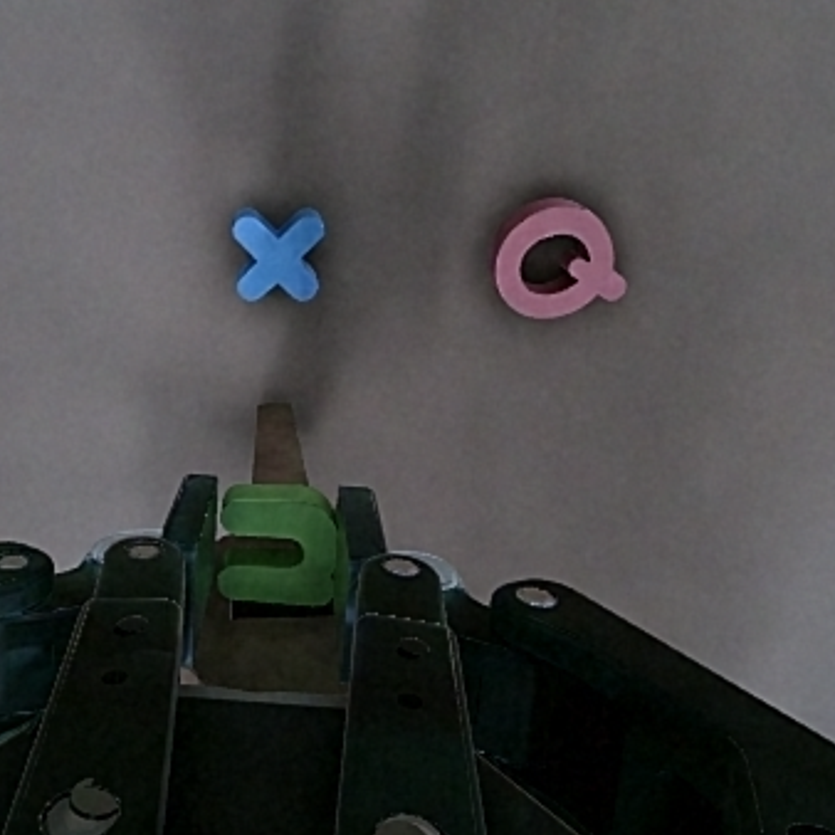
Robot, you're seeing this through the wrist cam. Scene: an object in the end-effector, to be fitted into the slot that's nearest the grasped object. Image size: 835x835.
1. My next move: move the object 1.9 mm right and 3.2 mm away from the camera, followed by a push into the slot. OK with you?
Not yet. Tilt the object's back end 14° towards the camera, pivoting on its leading end. Twist it 3° counterclockwise, as seen from its back end. Then make that move, and slide it straight in.
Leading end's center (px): (279, 595)
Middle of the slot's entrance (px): (288, 601)
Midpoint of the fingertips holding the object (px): (280, 531)
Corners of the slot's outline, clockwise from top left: (230, 587), (344, 583), (349, 615), (229, 619)
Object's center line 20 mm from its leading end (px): (279, 506)
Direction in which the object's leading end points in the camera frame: [0.00, 0.97, 0.23]
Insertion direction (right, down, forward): [0.03, 0.89, 0.46]
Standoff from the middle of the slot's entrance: 4.8 mm
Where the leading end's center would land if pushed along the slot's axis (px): (279, 612)
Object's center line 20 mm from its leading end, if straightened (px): (277, 519)
